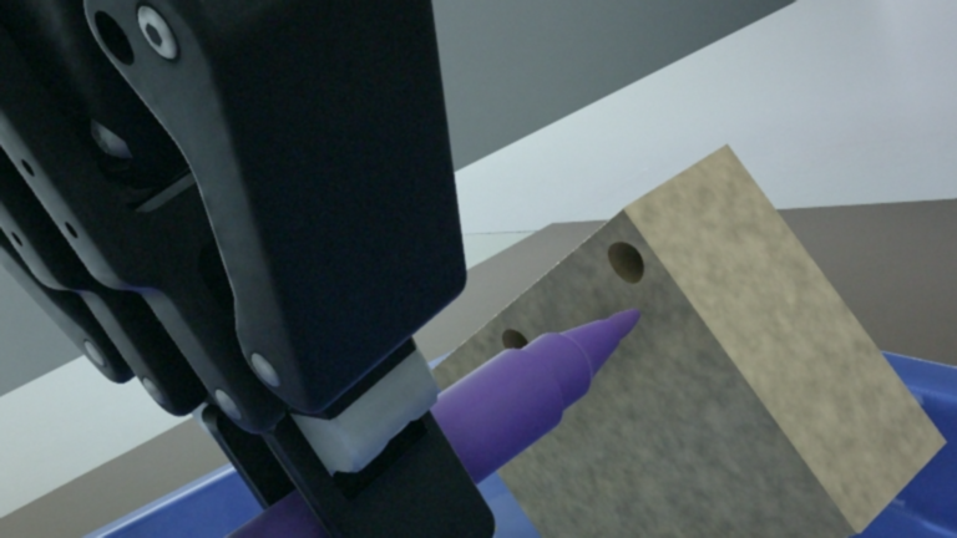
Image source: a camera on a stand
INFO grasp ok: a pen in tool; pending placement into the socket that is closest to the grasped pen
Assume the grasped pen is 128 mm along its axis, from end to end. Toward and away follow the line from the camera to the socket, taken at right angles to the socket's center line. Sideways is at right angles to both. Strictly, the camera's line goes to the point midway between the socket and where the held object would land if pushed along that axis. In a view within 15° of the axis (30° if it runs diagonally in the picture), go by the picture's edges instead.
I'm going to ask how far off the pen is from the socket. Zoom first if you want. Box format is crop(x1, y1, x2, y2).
crop(510, 180, 760, 430)
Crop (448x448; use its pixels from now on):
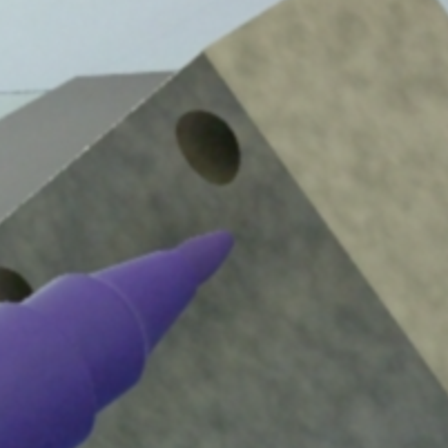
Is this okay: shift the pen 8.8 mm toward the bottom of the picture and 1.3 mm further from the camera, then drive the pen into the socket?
No. That move goes the wrong way. Swing the pen's tail end 4° nearer to the camera, pivoting on its leading end. Shift the pen 8.8 mm toward the top of the picture and 1.3 mm further from the camera. Then slide it straight in.
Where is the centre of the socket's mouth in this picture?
(208,146)
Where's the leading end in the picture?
(230,236)
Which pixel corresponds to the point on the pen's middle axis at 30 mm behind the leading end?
(22,383)
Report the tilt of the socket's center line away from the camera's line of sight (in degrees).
49°
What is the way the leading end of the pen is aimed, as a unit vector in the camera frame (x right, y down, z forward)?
[0.73, -0.44, 0.52]
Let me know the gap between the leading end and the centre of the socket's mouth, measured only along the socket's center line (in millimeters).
5.5 mm
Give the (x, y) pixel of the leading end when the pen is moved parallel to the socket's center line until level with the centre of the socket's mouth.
(263,212)
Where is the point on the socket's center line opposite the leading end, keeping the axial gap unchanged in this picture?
(174,169)
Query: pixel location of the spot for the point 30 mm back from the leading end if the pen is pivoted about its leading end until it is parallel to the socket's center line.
(31,377)
